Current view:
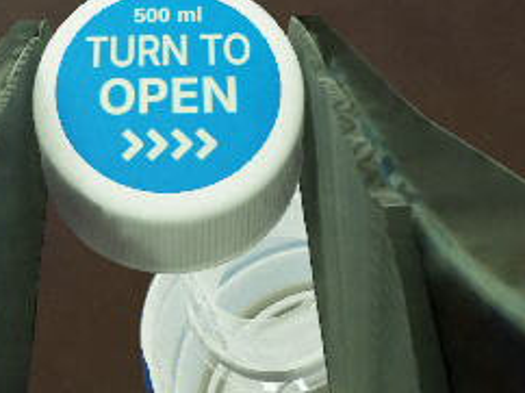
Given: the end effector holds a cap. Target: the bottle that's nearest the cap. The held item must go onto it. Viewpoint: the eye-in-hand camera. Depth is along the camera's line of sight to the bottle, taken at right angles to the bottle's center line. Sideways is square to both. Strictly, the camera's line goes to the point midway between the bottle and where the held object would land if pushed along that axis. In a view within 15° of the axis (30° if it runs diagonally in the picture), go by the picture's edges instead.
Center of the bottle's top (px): (257,247)
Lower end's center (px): (171,145)
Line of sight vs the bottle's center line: 22 degrees
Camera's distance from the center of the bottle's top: 19.1 cm
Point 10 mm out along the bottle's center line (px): (247,223)
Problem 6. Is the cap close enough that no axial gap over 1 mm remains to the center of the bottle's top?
No
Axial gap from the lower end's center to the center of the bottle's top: 0.0509 m
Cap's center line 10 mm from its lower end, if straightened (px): (152,107)
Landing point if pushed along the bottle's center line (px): (242,286)
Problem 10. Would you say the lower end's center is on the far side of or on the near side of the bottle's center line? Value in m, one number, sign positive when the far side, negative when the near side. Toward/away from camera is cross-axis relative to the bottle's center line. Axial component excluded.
-0.0044
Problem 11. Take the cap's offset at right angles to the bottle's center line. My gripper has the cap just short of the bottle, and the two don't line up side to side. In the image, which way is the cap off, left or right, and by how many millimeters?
Left, 4.6 mm
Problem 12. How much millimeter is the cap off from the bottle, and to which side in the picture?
4.6 mm to the left
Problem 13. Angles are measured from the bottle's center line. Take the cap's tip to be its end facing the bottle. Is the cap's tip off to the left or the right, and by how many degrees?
The left, 10°
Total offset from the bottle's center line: 0.0064 m
